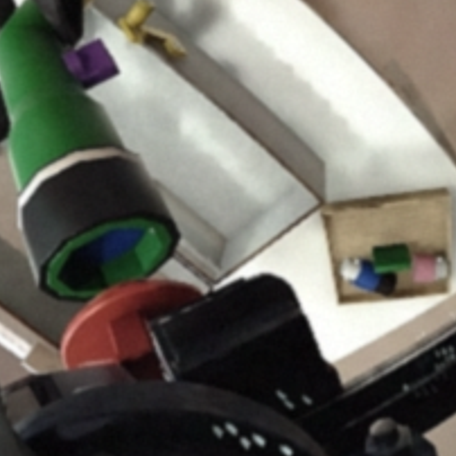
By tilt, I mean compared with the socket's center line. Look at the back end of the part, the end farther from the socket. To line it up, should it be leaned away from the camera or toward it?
Away

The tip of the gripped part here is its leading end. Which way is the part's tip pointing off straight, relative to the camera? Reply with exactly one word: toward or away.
away

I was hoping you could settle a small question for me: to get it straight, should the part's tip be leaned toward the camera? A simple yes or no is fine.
Yes

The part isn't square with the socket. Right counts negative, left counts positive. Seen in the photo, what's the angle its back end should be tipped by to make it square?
-3°

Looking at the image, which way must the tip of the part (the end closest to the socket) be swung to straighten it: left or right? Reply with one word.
left

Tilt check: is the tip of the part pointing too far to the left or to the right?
right
